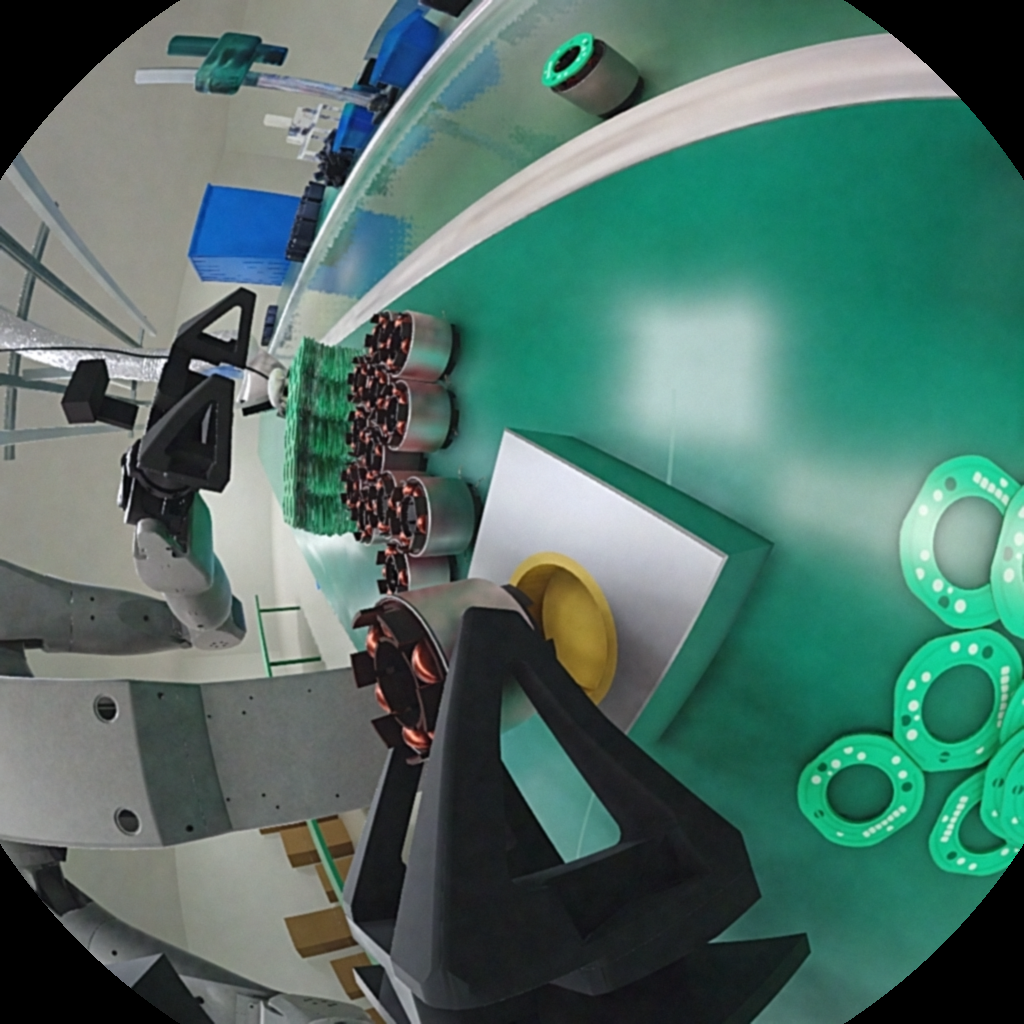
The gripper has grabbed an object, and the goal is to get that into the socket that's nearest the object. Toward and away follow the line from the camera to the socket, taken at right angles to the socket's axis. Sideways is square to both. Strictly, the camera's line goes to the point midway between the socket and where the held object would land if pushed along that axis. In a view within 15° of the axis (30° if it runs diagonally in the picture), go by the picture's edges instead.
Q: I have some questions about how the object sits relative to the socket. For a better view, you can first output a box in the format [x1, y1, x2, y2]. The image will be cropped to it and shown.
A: [390, 390, 800, 800]
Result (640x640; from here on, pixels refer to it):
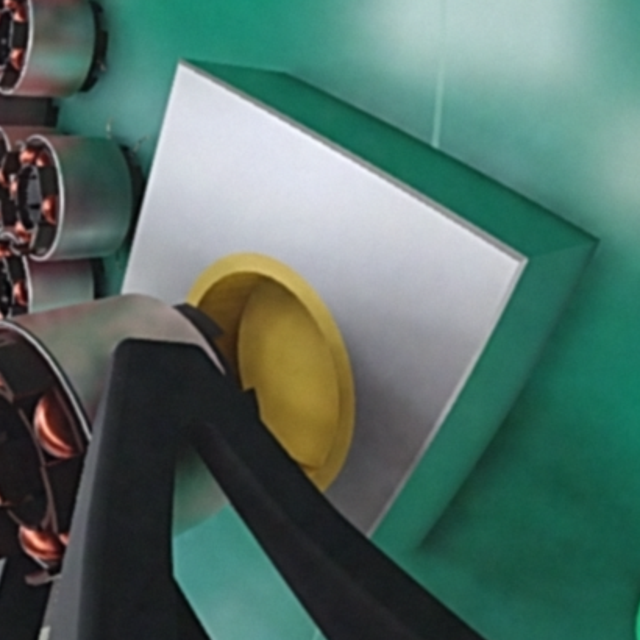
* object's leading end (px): (180, 401)
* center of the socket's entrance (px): (252, 382)
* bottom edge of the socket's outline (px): (280, 490)
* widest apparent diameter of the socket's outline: 222 px
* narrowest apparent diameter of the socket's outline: 146 px
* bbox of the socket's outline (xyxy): [186, 271, 338, 489]
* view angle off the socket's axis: 50 degrees
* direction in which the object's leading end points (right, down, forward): [0.73, -0.07, 0.68]
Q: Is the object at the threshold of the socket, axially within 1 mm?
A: no
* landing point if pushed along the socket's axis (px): (262, 380)
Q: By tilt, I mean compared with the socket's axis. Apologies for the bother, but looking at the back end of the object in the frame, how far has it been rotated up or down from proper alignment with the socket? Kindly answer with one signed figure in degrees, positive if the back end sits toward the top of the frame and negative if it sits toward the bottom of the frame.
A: -5°
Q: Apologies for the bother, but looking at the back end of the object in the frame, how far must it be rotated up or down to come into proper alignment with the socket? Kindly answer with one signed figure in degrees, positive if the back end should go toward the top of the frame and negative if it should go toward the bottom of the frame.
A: +5°
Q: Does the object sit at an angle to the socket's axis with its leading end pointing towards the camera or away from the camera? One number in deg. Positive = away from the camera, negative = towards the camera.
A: 5
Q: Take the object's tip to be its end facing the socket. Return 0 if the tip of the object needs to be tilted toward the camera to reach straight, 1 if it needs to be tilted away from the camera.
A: 0
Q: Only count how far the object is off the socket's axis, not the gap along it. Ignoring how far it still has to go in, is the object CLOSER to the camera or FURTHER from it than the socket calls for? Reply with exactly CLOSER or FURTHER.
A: CLOSER
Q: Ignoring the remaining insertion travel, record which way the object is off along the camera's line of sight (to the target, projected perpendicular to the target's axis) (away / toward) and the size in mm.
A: Toward, 3.2 mm
